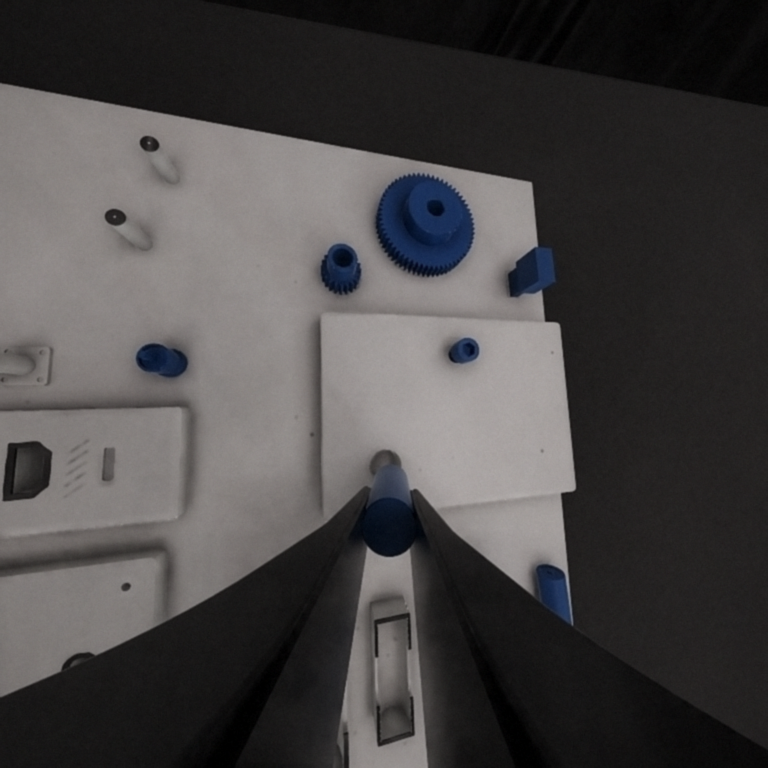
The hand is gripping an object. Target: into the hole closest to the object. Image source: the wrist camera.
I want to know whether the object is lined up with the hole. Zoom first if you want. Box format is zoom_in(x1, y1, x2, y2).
zoom_in(350, 420, 500, 570)
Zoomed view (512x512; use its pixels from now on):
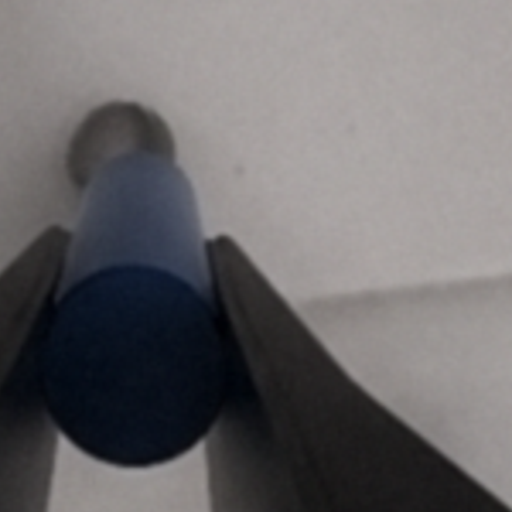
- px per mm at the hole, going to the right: 6.4
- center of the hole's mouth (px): [121, 157]

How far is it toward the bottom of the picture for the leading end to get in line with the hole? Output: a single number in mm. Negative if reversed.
-5

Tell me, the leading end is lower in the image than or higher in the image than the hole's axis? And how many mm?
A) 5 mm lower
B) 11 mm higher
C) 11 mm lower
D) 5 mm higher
A
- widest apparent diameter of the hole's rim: 115 px
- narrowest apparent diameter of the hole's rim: 107 px
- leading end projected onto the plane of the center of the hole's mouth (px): [121, 188]
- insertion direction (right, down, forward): [-0.21, 0.10, 0.97]
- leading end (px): [140, 209]

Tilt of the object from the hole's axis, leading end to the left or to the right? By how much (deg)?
15 deg right

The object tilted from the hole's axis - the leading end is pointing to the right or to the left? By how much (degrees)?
15 deg right
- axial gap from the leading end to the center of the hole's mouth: 12 mm
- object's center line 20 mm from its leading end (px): [138, 254]
